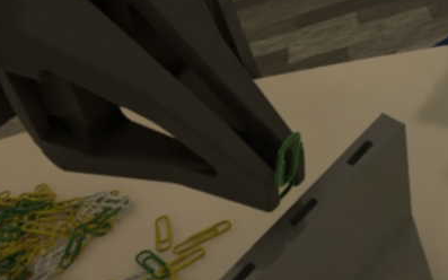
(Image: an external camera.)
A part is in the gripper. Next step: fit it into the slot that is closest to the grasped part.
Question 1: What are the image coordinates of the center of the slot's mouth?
(303, 211)
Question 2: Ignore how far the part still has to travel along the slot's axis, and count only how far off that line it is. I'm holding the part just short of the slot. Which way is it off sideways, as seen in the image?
Left.
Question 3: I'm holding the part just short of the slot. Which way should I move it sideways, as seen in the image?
Right.
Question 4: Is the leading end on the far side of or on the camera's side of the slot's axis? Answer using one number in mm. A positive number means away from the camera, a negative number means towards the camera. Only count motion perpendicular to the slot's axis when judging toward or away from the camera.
2
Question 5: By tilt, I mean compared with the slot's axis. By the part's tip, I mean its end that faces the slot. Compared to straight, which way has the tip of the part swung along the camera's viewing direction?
Away from the camera
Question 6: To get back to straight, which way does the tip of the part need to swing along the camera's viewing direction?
Toward the camera
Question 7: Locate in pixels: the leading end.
(283, 195)
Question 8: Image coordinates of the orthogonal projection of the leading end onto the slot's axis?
(300, 198)
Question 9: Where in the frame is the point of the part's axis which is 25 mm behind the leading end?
(291, 145)
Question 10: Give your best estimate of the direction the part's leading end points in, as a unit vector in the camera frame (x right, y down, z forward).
[-0.05, 0.58, 0.81]
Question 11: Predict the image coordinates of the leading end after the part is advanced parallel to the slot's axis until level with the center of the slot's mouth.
(287, 208)
